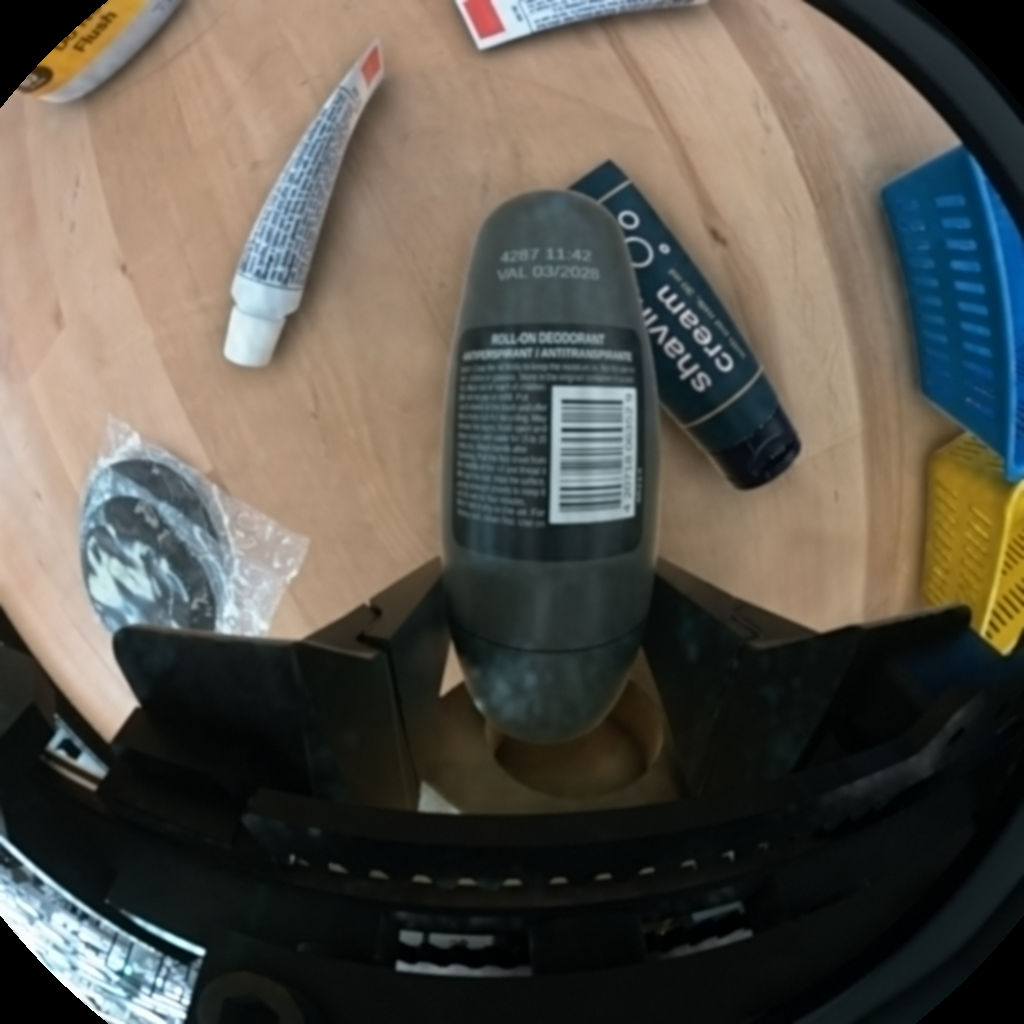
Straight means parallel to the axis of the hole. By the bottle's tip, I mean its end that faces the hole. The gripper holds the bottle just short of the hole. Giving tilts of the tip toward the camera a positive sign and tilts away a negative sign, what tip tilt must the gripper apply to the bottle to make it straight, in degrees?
-8°
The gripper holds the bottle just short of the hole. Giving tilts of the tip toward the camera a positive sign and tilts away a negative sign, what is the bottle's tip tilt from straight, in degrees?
+8°
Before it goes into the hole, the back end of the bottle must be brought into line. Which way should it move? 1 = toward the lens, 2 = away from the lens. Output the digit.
1
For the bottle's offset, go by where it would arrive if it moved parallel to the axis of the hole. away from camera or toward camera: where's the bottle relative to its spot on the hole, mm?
away from camera, 4.5 mm
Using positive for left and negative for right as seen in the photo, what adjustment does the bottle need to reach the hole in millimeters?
-8.0 mm
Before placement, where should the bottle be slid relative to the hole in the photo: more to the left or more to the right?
It should be slid more to the right.
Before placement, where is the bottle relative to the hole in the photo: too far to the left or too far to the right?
It's too far to the left.
